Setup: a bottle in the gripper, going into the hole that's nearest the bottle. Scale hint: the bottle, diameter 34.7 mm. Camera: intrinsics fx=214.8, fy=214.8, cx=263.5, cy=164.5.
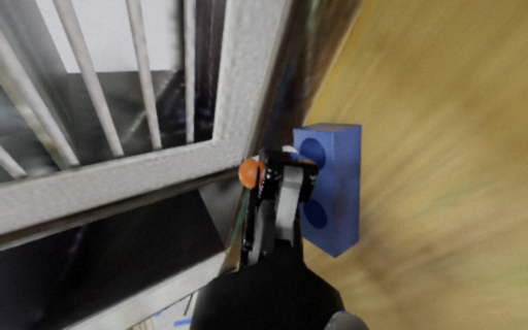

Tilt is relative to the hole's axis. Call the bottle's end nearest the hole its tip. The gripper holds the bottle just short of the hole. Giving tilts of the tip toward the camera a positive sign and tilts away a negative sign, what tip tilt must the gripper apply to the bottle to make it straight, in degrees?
+3°
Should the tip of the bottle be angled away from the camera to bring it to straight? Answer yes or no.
no
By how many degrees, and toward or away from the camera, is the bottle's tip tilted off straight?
3 degrees, away from the camera.
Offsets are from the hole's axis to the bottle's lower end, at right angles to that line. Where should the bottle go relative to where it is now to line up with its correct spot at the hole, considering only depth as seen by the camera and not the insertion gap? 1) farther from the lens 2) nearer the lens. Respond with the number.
2
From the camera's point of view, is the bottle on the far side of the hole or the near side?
The far side
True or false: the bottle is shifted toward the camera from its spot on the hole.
False
